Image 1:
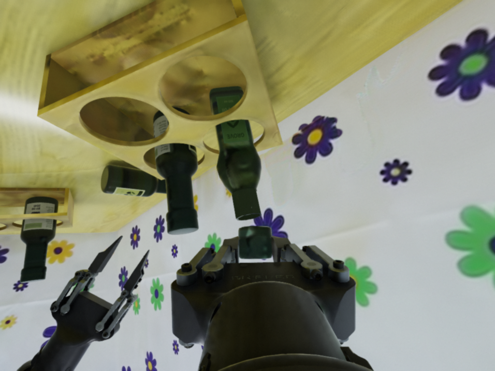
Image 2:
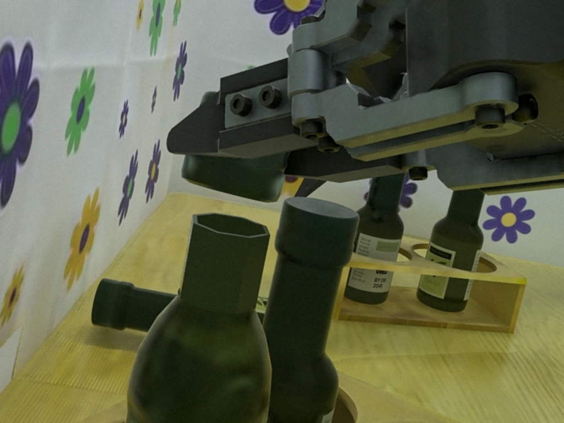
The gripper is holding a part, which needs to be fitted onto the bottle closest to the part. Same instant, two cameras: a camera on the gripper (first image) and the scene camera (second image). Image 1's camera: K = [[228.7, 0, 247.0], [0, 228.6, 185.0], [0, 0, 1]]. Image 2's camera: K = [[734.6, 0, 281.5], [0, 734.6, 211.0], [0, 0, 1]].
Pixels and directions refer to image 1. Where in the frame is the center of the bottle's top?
x=249, y=217
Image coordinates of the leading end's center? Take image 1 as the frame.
x=254, y=227
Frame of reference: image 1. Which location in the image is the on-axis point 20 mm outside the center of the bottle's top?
x=253, y=237
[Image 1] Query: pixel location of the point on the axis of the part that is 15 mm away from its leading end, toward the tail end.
x=255, y=243
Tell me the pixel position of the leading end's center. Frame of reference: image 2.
x=228, y=192
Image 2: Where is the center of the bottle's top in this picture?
x=230, y=224
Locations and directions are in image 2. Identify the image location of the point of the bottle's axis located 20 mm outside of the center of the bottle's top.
x=242, y=163
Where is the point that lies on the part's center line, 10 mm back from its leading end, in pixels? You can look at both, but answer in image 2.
x=236, y=161
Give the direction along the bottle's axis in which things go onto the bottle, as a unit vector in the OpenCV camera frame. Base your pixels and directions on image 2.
[-0.20, 0.96, 0.22]
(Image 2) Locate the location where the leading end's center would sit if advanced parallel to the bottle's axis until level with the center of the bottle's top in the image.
x=222, y=225
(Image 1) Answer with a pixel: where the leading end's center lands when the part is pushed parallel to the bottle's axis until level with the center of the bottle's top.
x=252, y=216
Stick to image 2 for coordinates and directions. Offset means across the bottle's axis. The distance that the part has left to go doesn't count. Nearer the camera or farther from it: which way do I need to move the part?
Farther from it.
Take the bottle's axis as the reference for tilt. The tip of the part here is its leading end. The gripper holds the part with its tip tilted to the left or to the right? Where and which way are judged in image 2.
The tip is tilted to the left.
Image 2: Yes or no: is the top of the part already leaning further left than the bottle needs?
no
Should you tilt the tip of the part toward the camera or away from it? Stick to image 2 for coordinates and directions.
away
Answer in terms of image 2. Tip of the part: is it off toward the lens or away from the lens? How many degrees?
Toward the lens, 10°
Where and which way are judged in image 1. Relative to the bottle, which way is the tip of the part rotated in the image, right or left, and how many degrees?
Right, 10 degrees
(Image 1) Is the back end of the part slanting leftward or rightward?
It slants leftward.
